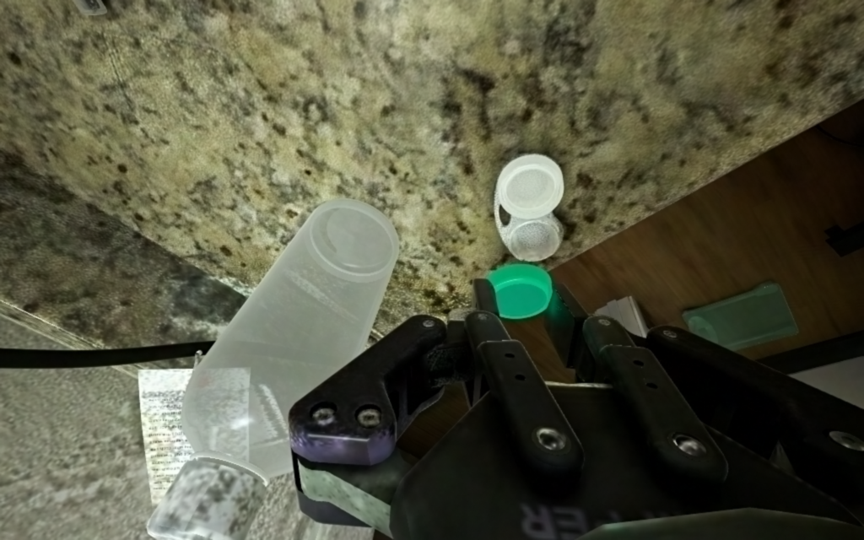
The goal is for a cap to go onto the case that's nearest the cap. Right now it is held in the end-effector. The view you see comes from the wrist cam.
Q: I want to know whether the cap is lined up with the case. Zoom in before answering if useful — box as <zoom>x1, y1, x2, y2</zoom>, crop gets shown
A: <zoom>440, 180, 590, 330</zoom>
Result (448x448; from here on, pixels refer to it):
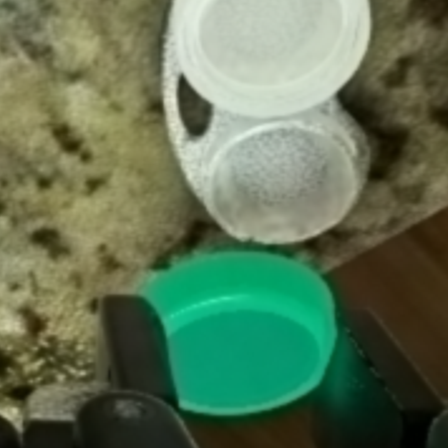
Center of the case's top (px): x=280, y=186
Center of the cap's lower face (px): x=229, y=317
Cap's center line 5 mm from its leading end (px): x=233, y=342
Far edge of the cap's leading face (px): x=235, y=375
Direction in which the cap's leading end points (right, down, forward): [0.05, -0.75, 0.66]
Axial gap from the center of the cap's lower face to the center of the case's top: 37.1 mm
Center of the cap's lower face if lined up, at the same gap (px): x=296, y=330
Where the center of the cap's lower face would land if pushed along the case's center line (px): x=222, y=175
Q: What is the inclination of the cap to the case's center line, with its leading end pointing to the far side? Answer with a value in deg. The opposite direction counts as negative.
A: -8
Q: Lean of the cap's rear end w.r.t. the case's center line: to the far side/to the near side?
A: Far side
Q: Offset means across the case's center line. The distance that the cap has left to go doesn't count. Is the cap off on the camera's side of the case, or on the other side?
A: the camera's side
